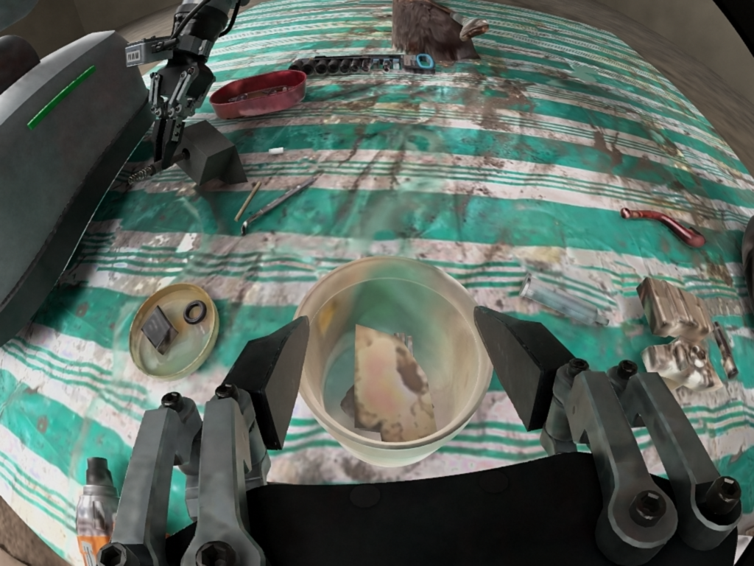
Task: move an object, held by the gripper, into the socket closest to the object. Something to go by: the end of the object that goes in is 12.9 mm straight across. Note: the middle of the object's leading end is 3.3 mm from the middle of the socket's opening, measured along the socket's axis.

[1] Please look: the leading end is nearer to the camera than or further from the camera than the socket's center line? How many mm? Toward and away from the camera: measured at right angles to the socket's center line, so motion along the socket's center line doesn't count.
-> Can't tell exactly from this view: probably between 7.0 mm nearer and 3.0 mm further. I'd look again from closer, or from another side.
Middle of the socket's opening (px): (186, 154)
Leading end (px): (184, 155)
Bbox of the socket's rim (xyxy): [182, 148, 190, 160]
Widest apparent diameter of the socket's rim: 13 px
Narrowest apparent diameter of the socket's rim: 7 px
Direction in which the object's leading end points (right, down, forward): [0.36, -0.55, 0.75]
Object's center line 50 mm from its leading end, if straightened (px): (153, 169)
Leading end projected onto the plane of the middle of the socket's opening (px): (185, 154)
